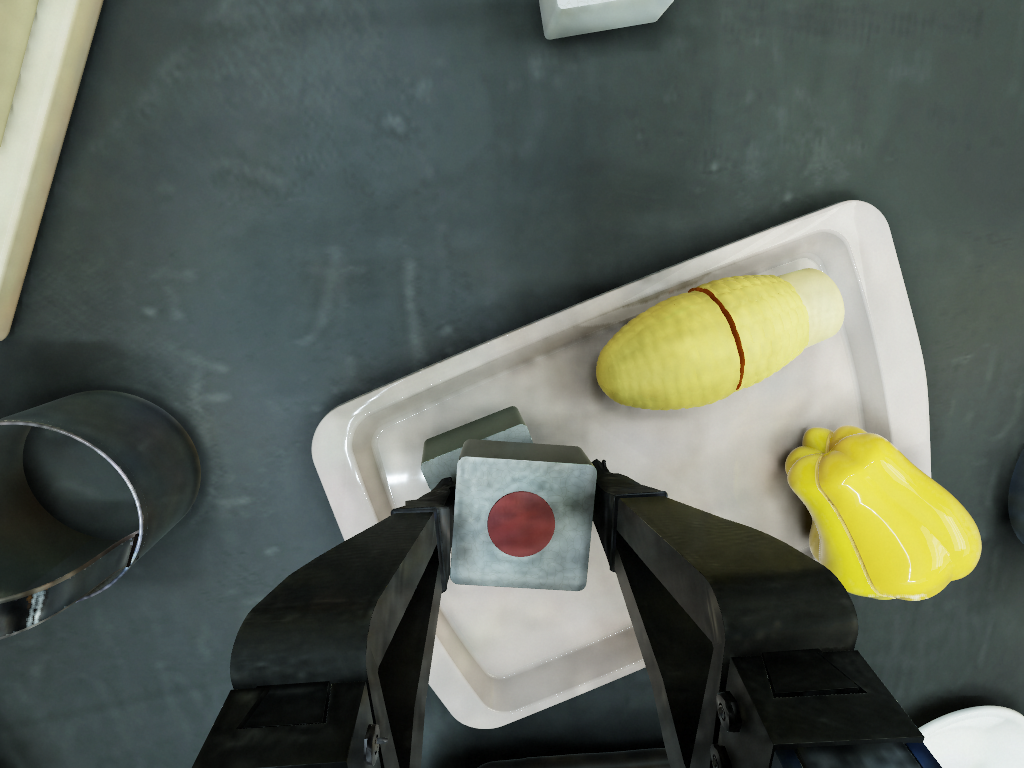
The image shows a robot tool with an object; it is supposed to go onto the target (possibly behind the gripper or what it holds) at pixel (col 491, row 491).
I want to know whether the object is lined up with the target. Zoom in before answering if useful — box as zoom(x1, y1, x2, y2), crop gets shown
zoom(390, 340, 690, 640)
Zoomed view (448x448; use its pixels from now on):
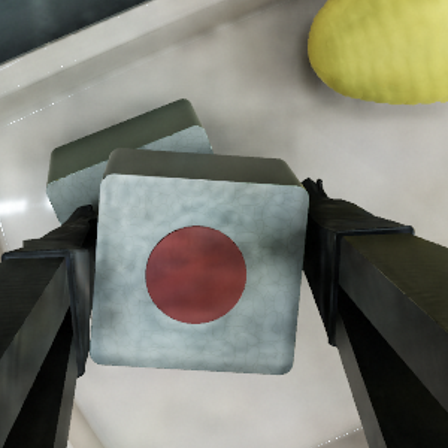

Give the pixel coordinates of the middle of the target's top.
(152, 225)

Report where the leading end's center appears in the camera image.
(193, 235)

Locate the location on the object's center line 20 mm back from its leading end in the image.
(198, 272)

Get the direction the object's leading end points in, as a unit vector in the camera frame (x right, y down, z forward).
[-0.03, -0.11, 0.99]

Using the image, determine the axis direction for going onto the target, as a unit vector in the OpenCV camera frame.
[-0.13, -0.23, 0.96]

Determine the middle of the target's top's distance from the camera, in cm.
16.1 cm

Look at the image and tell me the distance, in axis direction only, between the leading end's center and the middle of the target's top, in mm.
7.7 mm

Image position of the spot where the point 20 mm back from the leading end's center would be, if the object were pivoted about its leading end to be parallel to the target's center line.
(209, 285)

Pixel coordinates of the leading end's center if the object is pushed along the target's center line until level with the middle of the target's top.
(188, 219)

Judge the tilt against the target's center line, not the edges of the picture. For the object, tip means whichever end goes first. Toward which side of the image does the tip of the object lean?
Right

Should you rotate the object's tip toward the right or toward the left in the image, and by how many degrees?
Toward the left, 4°

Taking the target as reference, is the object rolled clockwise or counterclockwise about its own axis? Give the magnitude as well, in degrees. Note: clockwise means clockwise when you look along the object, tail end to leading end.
clockwise, 25°

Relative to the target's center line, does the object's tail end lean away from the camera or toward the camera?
toward

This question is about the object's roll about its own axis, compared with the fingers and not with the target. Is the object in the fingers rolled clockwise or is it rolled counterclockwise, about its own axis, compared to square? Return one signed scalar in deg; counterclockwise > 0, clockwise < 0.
-7
